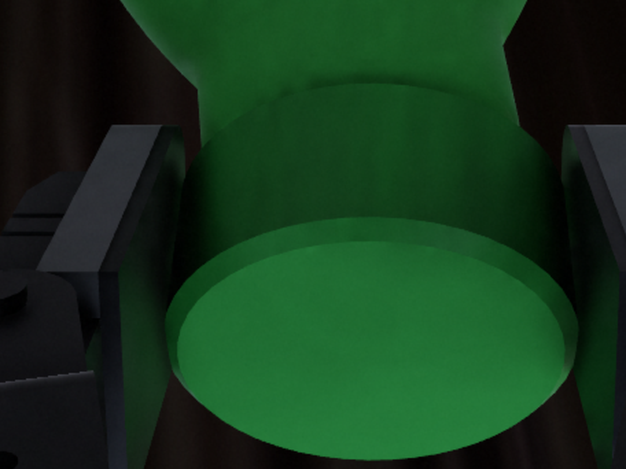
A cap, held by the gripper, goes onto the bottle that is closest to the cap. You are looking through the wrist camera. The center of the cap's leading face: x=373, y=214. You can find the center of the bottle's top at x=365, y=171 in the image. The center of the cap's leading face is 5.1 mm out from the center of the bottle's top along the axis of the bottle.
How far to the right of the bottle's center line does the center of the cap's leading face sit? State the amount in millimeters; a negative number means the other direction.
0.2
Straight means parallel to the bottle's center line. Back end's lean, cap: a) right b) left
b
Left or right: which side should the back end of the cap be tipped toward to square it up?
Right
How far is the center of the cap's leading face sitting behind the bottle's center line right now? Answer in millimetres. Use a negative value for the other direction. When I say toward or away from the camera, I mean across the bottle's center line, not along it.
0.3
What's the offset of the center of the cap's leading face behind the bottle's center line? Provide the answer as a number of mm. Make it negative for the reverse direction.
0.3
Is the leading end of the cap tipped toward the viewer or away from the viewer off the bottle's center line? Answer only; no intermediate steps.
Away
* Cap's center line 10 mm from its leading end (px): x=372, y=294
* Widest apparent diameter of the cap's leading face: 384 px
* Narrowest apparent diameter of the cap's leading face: 241 px
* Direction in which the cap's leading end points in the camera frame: [0.00, -0.68, 0.74]
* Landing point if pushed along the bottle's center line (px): x=367, y=172
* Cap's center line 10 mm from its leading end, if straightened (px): x=385, y=302
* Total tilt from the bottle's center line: 12 degrees
